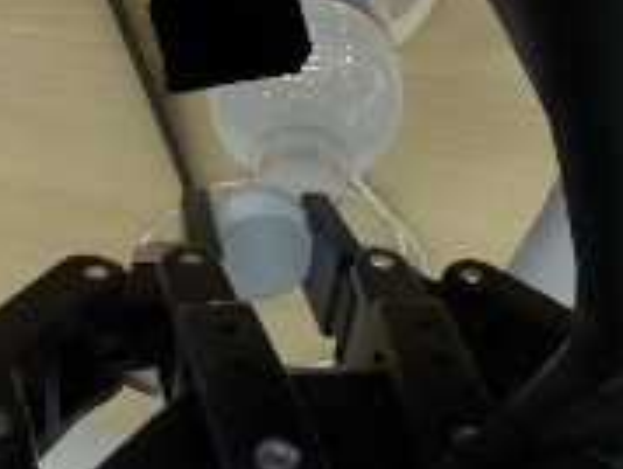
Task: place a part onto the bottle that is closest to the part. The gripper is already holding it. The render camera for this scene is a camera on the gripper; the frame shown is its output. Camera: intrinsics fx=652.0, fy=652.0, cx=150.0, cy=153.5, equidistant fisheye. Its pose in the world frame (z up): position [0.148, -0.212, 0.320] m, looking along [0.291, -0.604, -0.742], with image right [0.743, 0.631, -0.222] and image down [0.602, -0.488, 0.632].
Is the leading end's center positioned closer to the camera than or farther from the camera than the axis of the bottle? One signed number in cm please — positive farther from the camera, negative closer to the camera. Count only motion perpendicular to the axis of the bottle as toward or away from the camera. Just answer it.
0.2

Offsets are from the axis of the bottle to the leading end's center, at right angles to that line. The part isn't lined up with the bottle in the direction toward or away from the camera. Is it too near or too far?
Too far

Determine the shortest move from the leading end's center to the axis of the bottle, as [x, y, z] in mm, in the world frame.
[6.2, 8.8, 0.0]

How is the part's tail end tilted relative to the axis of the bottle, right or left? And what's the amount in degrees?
right, 13.7 deg

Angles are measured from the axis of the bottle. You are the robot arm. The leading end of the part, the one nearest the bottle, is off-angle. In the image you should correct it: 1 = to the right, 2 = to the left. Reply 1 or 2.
1

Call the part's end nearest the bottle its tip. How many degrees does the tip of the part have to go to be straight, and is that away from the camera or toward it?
16.3°, toward the camera

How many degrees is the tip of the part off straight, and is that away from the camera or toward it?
16.3°, away from the camera

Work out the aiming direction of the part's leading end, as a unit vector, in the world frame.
[0.01, -0.36, -0.93]

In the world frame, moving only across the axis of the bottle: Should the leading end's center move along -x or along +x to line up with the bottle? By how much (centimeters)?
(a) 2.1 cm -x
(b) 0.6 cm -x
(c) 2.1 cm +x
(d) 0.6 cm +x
d

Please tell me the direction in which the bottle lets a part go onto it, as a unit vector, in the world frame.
[0.00, 0.00, -1.00]
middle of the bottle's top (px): [298, 196]
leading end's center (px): [253, 234]
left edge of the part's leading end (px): [197, 234]
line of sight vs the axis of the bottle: 43.1 deg
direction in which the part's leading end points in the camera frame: [-0.01, -0.41, 0.91]
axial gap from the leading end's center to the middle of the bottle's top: 1.4 cm
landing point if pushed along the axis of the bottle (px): [259, 198]
